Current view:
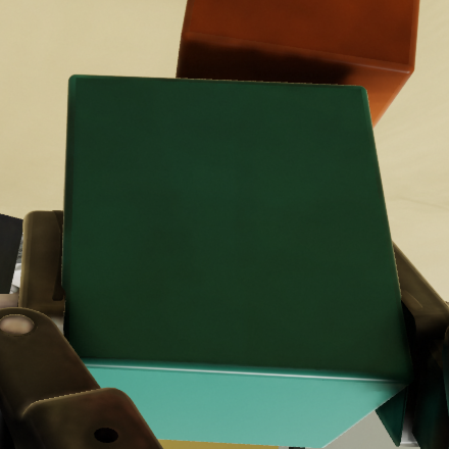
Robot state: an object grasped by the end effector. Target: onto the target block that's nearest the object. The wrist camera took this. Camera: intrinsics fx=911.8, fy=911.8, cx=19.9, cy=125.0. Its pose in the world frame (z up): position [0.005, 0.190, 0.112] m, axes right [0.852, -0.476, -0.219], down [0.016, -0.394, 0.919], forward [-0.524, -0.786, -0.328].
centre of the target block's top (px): (278, 98)
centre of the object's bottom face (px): (196, 146)
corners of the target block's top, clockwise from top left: (179, 36), (419, 73), (361, 151), (168, 118)
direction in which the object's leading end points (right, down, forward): [0.06, -0.87, 0.50]
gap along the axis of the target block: 10.6 mm
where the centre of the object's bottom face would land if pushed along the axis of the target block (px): (205, 96)
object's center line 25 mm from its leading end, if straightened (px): (175, 272)

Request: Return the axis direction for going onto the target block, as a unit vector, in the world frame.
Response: [0.00, 0.00, -1.00]

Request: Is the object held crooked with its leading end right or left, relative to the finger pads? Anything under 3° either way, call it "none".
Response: none

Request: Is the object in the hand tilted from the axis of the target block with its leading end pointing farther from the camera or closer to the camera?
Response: farther

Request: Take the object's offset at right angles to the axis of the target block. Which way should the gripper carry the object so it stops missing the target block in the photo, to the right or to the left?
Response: It should carry it to the right.

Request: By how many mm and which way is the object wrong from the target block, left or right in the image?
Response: 13.6 mm left

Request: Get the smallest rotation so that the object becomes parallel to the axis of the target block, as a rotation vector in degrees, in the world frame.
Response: [4, -13, 0]

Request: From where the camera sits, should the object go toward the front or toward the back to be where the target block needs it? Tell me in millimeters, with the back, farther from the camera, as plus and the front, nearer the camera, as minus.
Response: -3.6 mm

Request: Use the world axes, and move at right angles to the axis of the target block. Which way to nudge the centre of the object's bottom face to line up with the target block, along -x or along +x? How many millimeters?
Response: 14.0 mm +x

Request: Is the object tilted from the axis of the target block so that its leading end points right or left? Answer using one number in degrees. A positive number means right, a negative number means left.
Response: -11

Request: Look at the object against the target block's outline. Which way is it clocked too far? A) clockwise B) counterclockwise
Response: A

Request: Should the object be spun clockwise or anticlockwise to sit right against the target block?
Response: anticlockwise
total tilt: 14°
